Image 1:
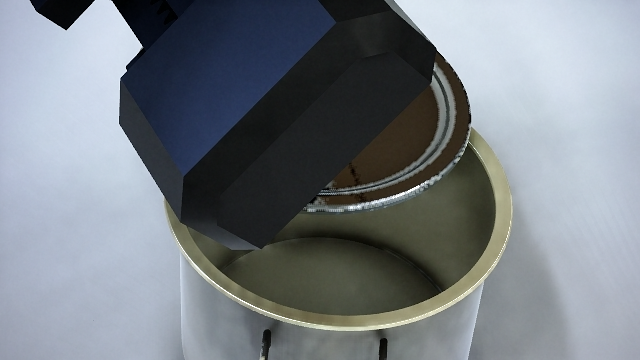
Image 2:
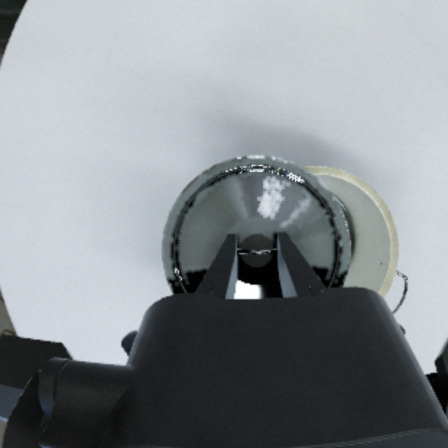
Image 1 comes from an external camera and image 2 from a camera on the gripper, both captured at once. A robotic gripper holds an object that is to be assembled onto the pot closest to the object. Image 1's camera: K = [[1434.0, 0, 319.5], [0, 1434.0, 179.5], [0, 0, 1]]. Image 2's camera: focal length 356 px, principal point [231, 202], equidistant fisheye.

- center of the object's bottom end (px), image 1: [301, 98]
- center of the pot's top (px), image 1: [338, 190]
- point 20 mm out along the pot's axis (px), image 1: [343, 138]
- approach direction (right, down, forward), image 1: [-0.06, 0.70, 0.71]
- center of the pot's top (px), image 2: [317, 256]
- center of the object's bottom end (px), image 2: [256, 250]
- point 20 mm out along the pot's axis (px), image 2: [326, 262]
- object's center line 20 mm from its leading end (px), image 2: [257, 252]
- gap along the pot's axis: 0.47 cm
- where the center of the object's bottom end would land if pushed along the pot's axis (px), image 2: [256, 249]
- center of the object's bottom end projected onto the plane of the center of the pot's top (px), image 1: [300, 110]
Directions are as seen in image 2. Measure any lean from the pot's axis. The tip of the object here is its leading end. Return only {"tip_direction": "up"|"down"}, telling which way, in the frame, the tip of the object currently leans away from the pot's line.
{"tip_direction": "down"}
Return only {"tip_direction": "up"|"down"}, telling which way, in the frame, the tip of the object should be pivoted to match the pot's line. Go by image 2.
{"tip_direction": "up"}
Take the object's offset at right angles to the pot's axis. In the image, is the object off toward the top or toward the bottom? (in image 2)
Top
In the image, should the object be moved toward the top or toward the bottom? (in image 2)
Bottom
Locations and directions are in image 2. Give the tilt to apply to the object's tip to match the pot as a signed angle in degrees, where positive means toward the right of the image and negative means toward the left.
-2°
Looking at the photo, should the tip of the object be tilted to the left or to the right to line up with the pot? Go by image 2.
To the left.
